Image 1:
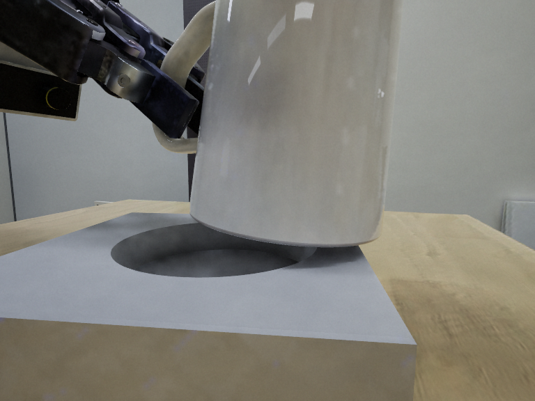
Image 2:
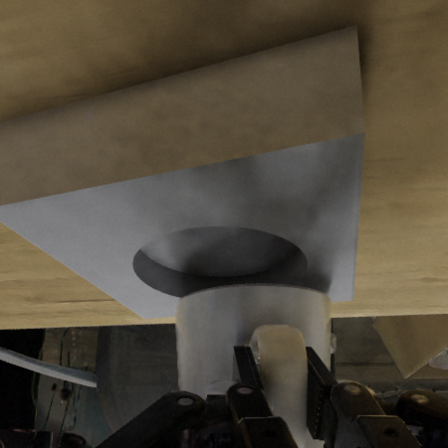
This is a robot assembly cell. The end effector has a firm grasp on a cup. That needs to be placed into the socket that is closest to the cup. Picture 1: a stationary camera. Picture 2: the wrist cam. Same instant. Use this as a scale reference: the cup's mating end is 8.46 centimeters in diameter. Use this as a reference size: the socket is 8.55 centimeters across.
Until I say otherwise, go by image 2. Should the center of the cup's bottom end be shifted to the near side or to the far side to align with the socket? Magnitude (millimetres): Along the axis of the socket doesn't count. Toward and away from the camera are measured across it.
Near side, 24.8 mm
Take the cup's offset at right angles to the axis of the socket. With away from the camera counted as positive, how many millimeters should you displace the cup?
-24.8 mm
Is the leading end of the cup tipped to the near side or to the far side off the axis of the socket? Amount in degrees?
Near side, 6°
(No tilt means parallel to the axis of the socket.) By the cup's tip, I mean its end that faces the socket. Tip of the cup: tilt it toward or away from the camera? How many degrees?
Away, 6°
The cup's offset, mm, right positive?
16.5 mm
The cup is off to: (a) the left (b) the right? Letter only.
b
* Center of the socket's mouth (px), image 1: (218, 241)
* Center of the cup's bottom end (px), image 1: (284, 218)
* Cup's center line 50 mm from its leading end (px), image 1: (296, 105)
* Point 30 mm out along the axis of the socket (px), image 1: (217, 172)
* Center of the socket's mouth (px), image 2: (219, 271)
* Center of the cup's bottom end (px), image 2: (251, 305)
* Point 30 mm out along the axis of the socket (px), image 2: (219, 330)
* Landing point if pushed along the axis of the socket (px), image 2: (251, 290)
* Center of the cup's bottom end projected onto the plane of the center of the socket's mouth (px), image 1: (283, 237)
